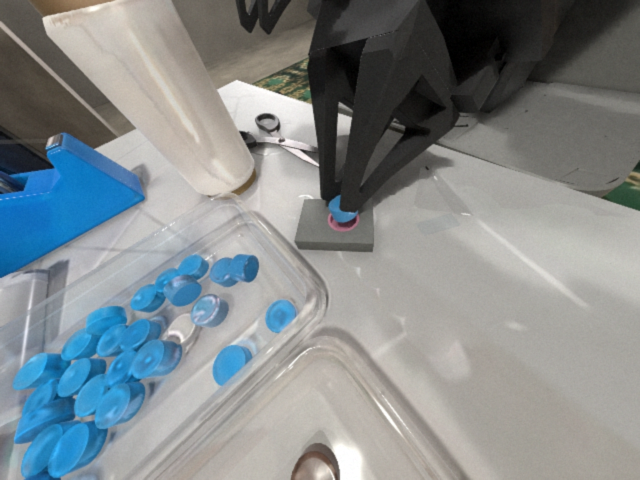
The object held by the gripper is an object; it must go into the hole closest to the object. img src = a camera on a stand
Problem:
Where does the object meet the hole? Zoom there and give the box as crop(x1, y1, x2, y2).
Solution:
crop(280, 170, 380, 270)
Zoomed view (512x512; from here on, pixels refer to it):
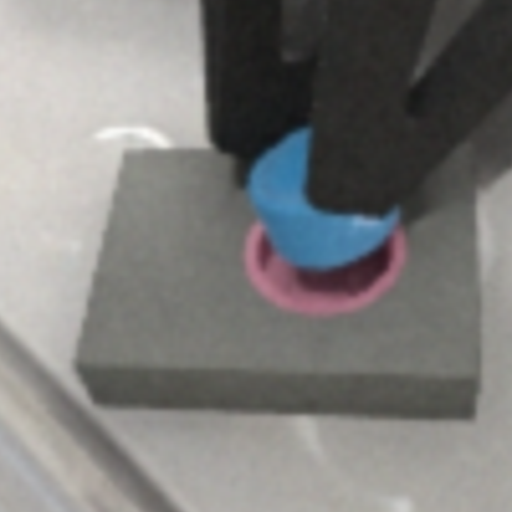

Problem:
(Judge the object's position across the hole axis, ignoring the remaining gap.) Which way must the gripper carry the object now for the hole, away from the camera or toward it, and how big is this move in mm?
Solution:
Toward the camera, 1.8 mm.

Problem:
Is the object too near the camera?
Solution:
No

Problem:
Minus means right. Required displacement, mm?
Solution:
1.9 mm

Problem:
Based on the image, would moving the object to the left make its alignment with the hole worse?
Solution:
No

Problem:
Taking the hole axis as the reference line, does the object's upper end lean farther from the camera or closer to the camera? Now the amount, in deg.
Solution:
farther, 11.0 degrees

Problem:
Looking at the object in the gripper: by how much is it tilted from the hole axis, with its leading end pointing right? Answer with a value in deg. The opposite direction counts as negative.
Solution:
12.2
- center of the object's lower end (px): (335, 225)
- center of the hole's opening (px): (324, 249)
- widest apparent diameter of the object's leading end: 133 px
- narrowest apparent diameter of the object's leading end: 80 px
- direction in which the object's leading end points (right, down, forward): [0.36, 0.65, 0.67]
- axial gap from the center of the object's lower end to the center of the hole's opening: 2.9 mm
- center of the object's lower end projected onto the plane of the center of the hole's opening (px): (336, 238)
